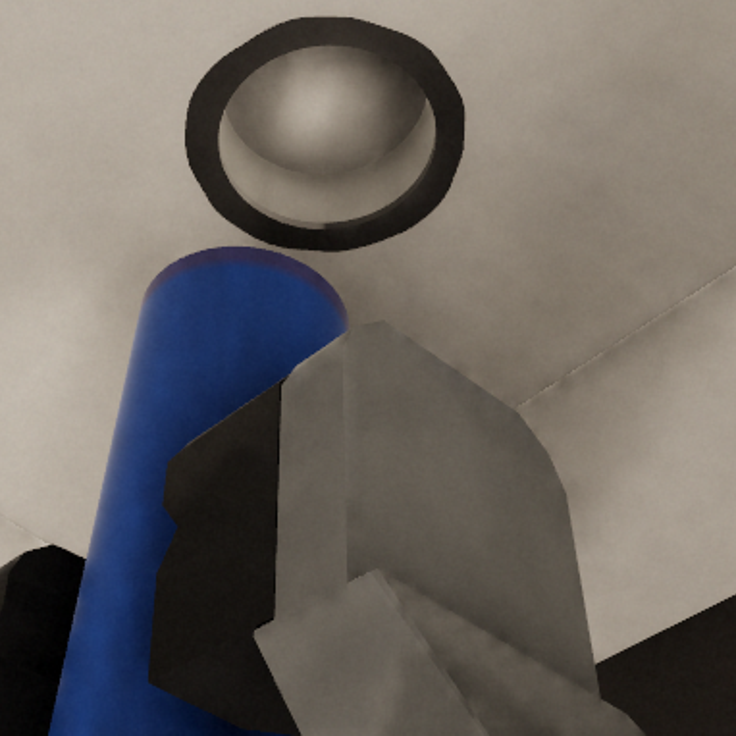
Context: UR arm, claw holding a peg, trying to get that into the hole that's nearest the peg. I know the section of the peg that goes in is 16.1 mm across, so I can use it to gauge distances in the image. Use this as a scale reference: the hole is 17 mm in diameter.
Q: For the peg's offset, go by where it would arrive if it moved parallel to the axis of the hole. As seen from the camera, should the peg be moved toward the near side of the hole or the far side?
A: near
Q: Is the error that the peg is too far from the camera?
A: Yes
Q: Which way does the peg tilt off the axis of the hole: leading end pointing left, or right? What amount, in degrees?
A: right, 4 degrees
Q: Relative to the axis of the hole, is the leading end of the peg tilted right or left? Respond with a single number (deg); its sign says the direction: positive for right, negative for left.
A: 4
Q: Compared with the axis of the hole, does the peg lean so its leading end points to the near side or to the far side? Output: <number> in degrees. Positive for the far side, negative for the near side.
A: -2
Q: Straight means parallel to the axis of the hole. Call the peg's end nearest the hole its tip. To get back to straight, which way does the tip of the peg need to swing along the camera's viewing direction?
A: Away from the camera
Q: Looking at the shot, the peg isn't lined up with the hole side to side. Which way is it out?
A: Left
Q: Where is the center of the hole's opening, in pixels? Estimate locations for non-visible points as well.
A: (326, 142)
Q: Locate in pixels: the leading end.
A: (244, 322)
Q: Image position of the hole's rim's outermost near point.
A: (328, 44)
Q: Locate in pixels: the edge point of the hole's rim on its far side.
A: (324, 229)
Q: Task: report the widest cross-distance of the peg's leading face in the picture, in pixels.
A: 210 px
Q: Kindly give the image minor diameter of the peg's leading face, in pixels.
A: 153 px
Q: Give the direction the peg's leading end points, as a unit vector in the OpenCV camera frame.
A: [0.14, -0.69, 0.71]
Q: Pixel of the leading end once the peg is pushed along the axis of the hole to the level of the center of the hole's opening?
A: (248, 224)
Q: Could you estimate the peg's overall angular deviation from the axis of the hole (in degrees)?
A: 5 degrees
